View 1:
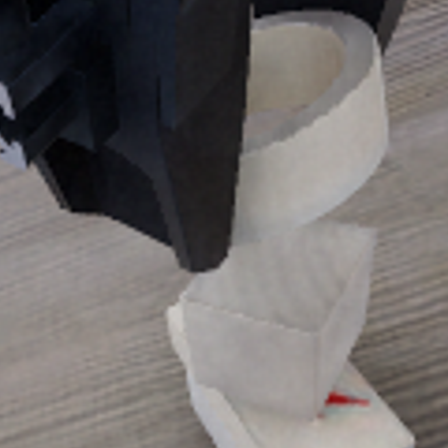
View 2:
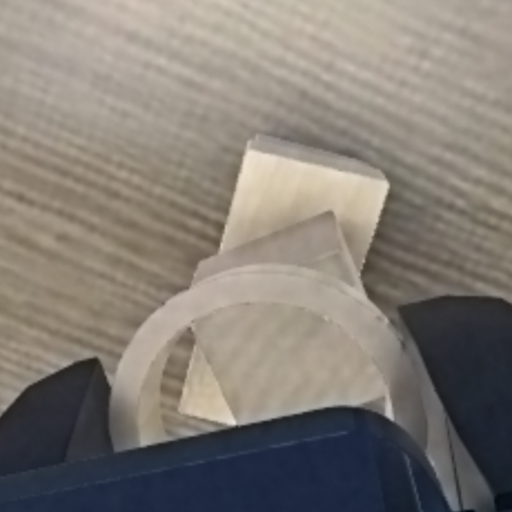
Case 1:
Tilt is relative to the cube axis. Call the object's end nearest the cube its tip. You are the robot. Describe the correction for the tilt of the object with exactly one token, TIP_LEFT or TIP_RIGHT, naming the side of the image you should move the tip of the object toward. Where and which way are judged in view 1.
TIP_LEFT
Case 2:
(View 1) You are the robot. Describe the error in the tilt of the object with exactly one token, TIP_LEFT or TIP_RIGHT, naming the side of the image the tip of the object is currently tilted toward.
TIP_RIGHT
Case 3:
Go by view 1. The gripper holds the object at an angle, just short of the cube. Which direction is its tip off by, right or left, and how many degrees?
Right, 10.6 degrees
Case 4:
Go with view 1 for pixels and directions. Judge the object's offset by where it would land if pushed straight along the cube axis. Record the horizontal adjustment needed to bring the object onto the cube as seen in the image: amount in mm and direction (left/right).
3.5 mm right
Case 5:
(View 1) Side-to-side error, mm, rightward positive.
-3.5 mm
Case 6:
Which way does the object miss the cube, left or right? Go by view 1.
left
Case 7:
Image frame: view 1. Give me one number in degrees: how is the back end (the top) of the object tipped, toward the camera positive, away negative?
-6.5°
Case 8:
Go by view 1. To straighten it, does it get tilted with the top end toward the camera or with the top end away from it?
Top toward
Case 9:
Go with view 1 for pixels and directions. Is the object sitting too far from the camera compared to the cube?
No
